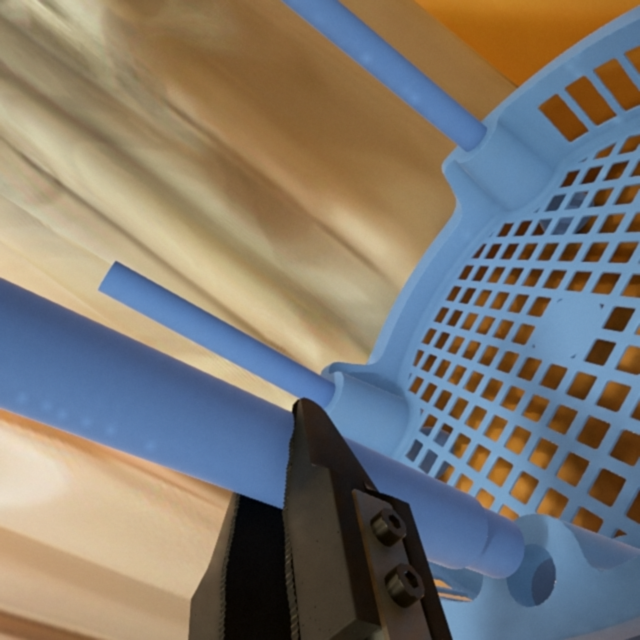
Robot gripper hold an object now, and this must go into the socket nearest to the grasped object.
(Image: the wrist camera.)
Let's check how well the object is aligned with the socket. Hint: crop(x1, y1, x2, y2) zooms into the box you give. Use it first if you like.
crop(380, 380, 640, 640)
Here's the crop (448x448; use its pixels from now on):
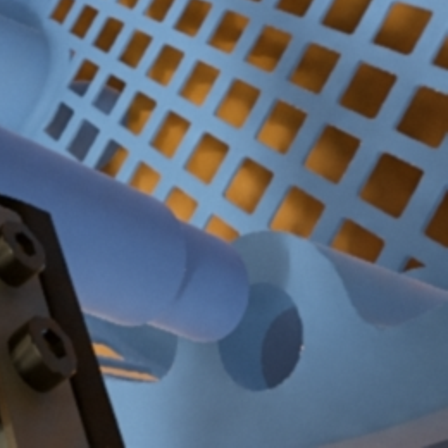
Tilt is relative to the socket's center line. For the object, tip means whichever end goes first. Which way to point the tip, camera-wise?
Toward the camera.
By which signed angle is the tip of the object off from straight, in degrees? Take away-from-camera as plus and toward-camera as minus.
+8°
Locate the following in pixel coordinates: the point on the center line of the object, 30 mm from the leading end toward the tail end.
[94, 241]
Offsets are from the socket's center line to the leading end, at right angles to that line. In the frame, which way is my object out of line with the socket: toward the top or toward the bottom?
top
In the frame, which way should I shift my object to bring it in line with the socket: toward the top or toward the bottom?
bottom
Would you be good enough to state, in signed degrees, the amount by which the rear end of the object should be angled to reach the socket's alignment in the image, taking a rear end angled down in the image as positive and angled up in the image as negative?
-3°
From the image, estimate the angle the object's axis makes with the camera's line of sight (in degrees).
37°
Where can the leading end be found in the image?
[207, 288]
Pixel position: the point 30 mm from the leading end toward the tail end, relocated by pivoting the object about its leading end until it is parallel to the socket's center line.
[81, 225]
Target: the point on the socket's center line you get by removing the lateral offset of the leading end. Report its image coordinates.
[195, 304]
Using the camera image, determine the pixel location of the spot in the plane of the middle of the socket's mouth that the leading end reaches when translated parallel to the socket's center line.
[270, 319]
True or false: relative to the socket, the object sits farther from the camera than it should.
False
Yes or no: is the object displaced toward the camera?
Yes
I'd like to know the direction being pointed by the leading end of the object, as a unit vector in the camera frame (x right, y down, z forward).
[0.77, 0.45, 0.45]
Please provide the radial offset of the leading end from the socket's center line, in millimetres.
3.7 mm
